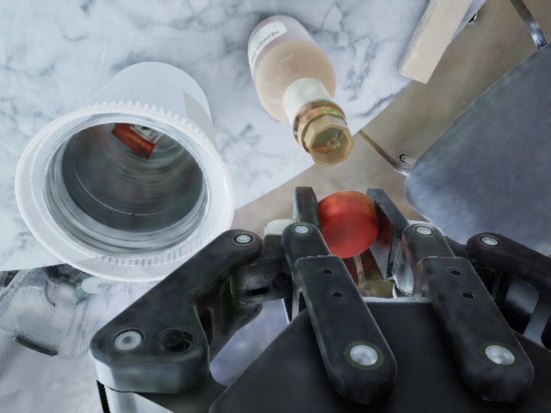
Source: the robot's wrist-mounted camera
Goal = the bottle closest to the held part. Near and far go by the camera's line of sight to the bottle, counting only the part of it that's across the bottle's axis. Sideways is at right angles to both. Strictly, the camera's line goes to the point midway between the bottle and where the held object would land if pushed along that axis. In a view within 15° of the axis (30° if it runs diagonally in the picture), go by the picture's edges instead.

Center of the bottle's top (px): (331, 145)
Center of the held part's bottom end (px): (341, 214)
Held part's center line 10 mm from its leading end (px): (346, 231)
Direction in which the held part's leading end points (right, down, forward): [-0.05, -0.62, 0.78]
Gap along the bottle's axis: 31.2 mm
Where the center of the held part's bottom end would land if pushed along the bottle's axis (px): (323, 175)
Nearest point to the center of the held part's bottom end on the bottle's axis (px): (351, 182)

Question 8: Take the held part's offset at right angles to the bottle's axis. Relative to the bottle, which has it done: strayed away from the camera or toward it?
away

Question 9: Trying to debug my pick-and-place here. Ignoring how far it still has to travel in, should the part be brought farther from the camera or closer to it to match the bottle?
Closer
